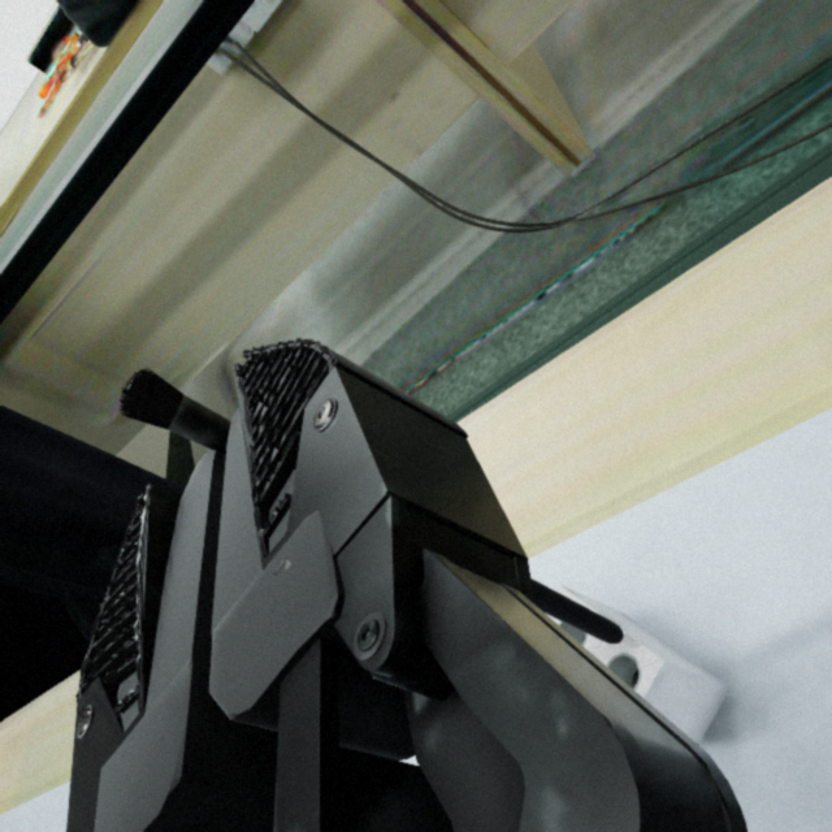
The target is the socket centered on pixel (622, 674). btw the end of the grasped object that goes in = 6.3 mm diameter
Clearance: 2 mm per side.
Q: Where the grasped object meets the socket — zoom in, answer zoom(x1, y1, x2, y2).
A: zoom(530, 570, 700, 740)
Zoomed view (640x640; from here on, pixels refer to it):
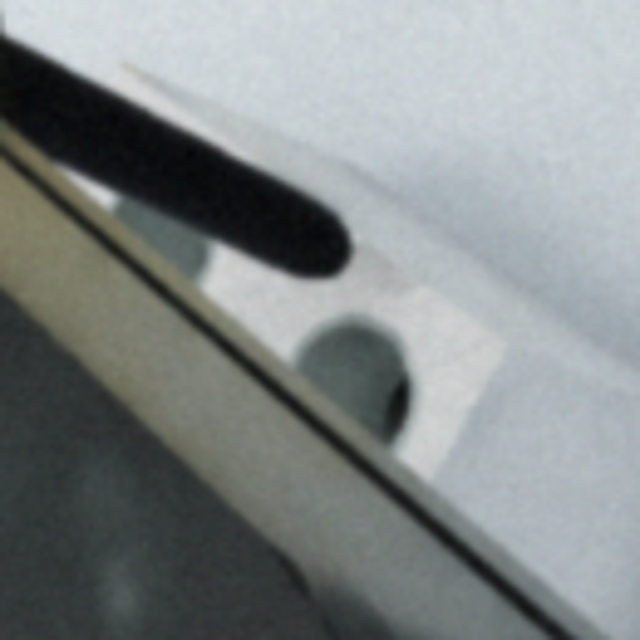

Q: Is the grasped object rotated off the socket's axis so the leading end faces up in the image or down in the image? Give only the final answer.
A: Down

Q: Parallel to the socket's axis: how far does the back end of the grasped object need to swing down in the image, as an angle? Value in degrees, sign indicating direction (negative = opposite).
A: 4

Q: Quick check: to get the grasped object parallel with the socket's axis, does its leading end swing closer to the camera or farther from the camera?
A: Farther

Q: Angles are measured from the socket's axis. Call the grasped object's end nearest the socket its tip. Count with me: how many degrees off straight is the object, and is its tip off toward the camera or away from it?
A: 9 degrees, toward the camera.

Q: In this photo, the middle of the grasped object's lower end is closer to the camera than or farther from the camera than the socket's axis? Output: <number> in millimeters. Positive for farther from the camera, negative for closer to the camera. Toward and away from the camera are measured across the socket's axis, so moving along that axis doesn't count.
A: 3

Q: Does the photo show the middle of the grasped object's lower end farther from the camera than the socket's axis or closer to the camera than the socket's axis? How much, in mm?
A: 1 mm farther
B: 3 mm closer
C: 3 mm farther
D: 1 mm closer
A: C

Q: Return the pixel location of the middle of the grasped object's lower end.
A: (340, 256)

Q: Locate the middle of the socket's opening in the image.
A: (349, 395)

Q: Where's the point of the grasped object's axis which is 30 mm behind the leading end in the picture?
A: (58, 113)

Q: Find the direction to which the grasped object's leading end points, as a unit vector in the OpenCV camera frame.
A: [0.77, 0.46, 0.44]

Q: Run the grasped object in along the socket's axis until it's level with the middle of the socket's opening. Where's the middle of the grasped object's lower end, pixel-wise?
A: (360, 264)
